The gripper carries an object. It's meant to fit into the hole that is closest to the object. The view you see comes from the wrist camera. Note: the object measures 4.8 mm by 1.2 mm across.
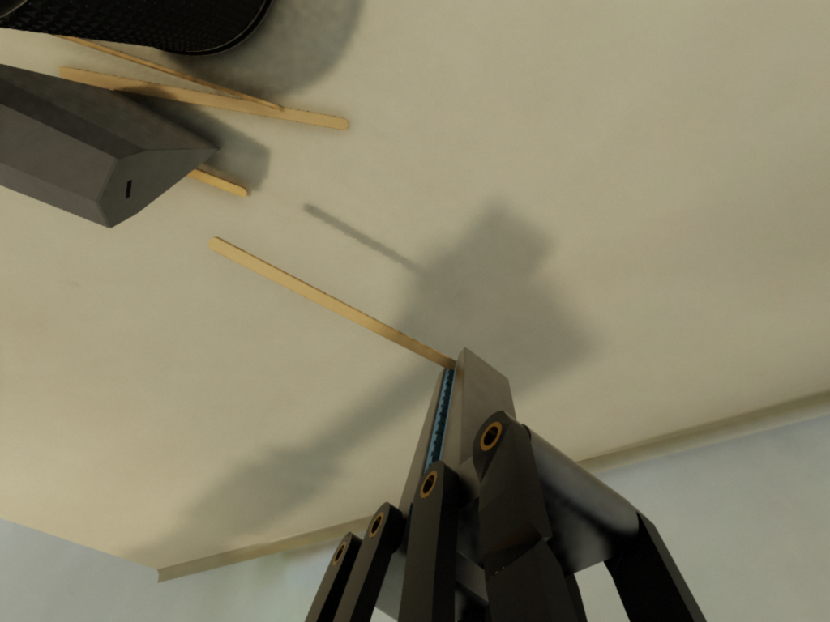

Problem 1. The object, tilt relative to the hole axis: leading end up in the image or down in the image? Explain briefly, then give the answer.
Leading end at x=209, y=240
50 mm back along its center line: x=348, y=311
If it were straight, that would be at x=351, y=301
The difference has a component of 10.9 px down in the image
At about 2.64 px/mm, that's 10.9 / 2.64 = 4.1 mm
Its tail end leans asin(4.1 / 50) = 5° that way, so its leading end points up in the image
Answer: Up
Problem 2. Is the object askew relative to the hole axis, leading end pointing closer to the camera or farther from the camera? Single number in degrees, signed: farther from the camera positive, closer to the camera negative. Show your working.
Leading end at x=209, y=240
50 mm back along its center line: x=348, y=311
If it were straight, that would be at x=351, y=301
The difference has a component of 1.7 px closer to the camera
At about 0.55 px/mm, that's 1.7 / 0.55 = 3.1 mm
Its tail end leans asin(3.1 / 50) = 4° that way, so its leading end points farther from the camera
Answer: 4
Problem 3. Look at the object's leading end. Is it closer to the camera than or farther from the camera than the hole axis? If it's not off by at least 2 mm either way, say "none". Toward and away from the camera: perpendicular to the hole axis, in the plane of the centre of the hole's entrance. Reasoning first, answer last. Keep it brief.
Leading end at x=209, y=240, hole at x=128, y=189
Gap along the axis ≈ 22.1 mm
Pushed straight in, it lands at x=127, y=205
Its miss has a component of 6.3 px farther from the camera
Scale that way ≈ 1.8 px/mm
Offset = 6.3 / 1.8 = 3.5 mm
Answer: Farther
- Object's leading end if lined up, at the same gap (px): x=212, y=226
